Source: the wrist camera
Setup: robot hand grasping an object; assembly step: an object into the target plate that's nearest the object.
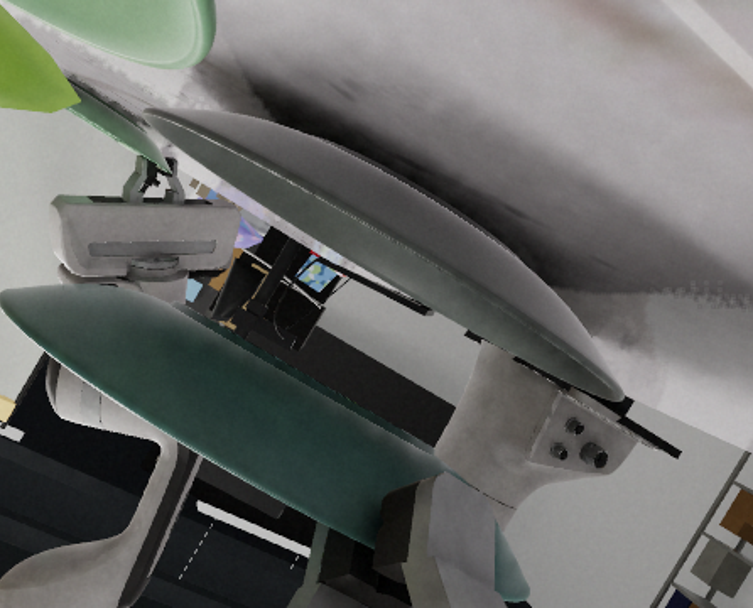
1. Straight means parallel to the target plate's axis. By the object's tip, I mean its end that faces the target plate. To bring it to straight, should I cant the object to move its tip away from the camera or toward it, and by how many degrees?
Tip toward the camera, 8°

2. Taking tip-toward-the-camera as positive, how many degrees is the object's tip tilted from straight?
-8 degrees

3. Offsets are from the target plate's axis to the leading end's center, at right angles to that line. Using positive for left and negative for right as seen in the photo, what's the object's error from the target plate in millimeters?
+1.7 mm

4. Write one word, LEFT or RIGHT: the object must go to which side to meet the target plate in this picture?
RIGHT
